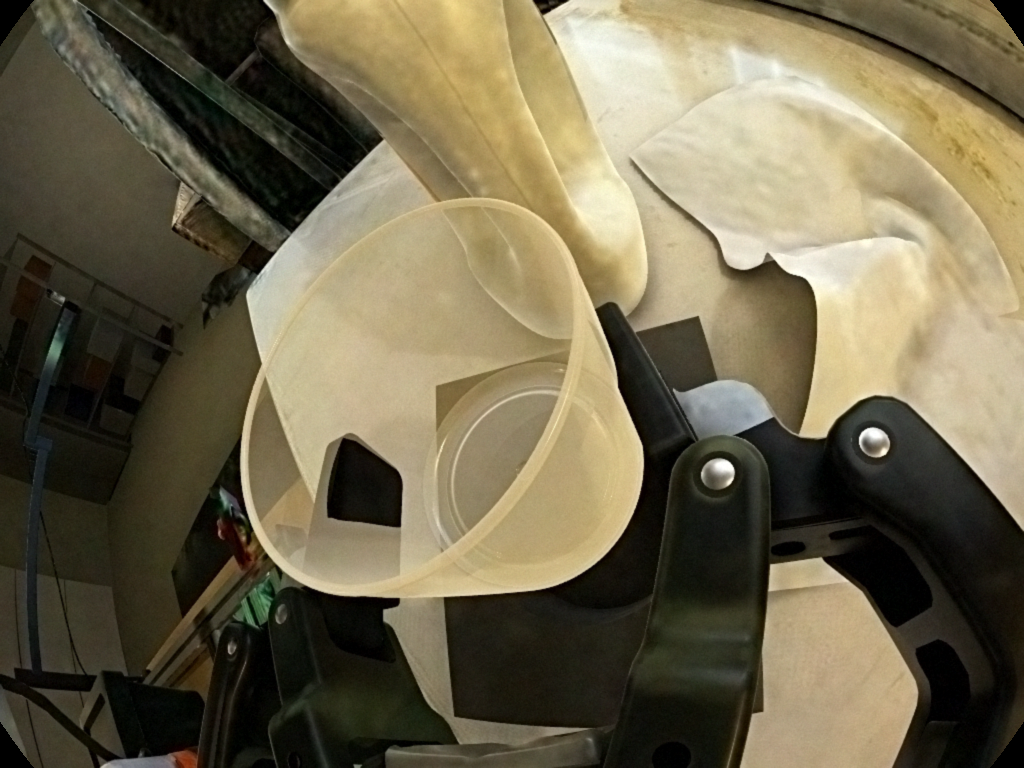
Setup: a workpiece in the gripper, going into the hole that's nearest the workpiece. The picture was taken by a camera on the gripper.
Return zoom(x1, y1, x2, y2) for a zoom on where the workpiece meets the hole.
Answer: zoom(310, 158, 920, 768)
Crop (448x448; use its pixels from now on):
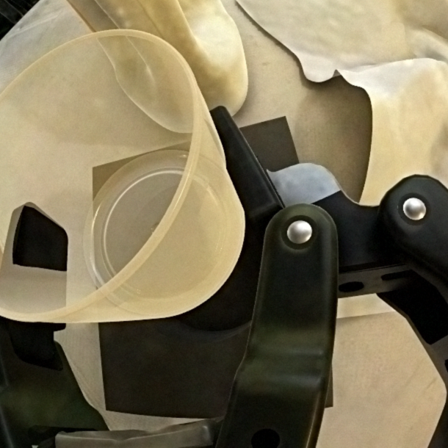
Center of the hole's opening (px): [196, 260]
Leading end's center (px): [159, 230]
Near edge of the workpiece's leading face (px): [239, 251]
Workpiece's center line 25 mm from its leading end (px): [124, 207]
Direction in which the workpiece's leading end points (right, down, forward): [0.43, 0.43, 0.79]
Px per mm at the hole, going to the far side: 2.5
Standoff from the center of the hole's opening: 17.3 mm
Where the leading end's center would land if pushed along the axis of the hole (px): [176, 237]
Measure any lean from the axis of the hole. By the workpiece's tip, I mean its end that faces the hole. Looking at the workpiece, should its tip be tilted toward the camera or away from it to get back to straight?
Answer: away
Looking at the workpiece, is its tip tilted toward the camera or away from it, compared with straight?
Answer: toward
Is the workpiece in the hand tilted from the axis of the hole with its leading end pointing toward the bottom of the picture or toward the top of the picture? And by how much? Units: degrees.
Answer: Down, 6 degrees
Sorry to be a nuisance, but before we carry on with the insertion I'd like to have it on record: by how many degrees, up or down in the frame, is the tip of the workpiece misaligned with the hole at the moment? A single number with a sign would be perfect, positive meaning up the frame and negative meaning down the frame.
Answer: -6°
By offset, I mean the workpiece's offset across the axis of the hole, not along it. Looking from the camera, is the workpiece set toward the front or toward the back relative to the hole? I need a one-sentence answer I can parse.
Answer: It is set toward the back.
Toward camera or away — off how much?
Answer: 10.6 mm away from the camera.
